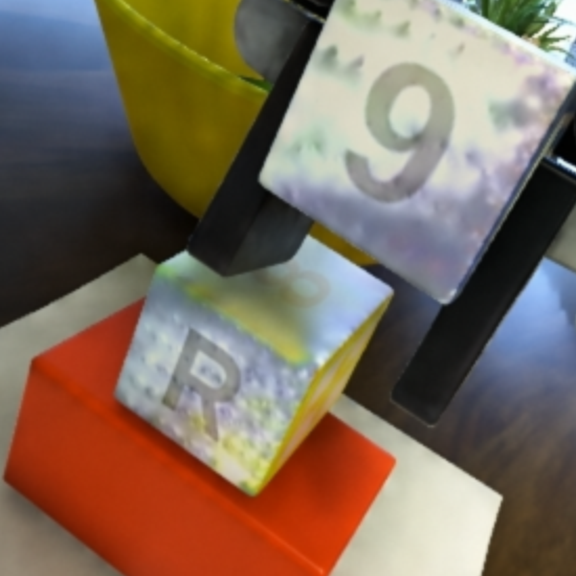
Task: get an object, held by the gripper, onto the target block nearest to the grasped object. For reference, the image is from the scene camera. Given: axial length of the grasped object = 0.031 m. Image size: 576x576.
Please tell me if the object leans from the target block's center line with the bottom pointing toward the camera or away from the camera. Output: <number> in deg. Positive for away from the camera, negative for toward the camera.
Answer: -6
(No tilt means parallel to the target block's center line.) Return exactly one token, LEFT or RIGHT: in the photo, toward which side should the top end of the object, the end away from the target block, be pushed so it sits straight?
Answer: LEFT
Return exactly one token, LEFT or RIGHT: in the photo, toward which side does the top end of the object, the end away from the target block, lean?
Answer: RIGHT
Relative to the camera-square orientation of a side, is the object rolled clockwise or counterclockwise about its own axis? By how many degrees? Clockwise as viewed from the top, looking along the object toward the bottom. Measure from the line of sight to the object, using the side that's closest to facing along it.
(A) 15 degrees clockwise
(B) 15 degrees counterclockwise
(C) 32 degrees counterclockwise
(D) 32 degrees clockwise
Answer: A
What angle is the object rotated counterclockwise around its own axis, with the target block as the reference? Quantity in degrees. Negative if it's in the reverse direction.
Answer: -3
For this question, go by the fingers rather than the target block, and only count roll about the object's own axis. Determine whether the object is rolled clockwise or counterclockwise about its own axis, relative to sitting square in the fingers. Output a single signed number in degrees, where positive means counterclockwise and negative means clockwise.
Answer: -1
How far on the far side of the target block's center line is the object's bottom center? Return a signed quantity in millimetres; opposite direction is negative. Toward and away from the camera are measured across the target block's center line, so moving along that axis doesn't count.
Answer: -7
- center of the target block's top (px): (288, 276)
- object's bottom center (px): (393, 221)
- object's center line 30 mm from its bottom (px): (491, 31)
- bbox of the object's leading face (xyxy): [252, 160, 504, 311]
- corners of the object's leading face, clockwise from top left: (252, 182), (357, 160), (504, 252), (445, 311)
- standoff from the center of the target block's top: 21 mm
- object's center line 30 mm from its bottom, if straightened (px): (485, 31)
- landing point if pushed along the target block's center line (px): (341, 329)
